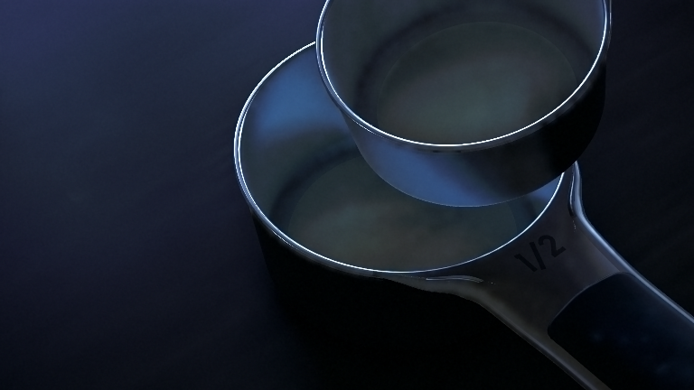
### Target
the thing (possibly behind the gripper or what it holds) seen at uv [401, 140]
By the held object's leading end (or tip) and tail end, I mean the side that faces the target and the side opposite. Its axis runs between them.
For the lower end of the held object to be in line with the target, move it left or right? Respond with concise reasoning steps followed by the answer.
Leading end at (476, 103), target at (401, 140)
Gap along the axis ≈ 10.0 mm
Pushed straight in, it lands at (475, 134)
Its miss has a component of 73.4 px right
Scale that way ≈ 4.66 px/mm
Offset = 73.4 / 4.66 = 15.8 mm
Answer: left
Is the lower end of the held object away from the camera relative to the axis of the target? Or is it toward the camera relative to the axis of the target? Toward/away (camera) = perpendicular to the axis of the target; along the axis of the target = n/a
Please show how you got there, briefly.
Leading end at (476, 103), target at (401, 140)
Gap along the axis ≈ 10.0 mm
Pushed straight in, it lands at (475, 134)
Its miss has a component of 7.4 px away from the camera
Scale that way ≈ 3.47 px/mm
Offset = 7.4 / 3.47 = 2.1 mm
Answer: away
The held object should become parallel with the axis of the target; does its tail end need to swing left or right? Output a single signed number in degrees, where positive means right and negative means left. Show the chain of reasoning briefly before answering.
Leading end at (476, 103)
20 mm back along its center line: (464, 44)
If it were straight, that would be at (480, 35)
The difference has a component of 15.4 px left
At about 5.0 px/mm, that's 15.4 / 5.0 = 3.1 mm
Its tail end leans asin(3.1 / 20) = 9° that way, so its leading end points right
Answer: 9
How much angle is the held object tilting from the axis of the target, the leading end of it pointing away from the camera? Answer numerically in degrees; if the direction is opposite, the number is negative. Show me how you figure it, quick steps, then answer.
If it were straight, the held object would be seen about 43° from end-on
It's seen about 37° from end-on
Its tail end leans 43 - 37 = 6° toward the camera, so its leading end points away from the camera
Answer: 6
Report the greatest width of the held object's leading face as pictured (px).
254 px
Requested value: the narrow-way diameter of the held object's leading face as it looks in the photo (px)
202 px
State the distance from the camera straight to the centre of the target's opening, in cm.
34.1 cm
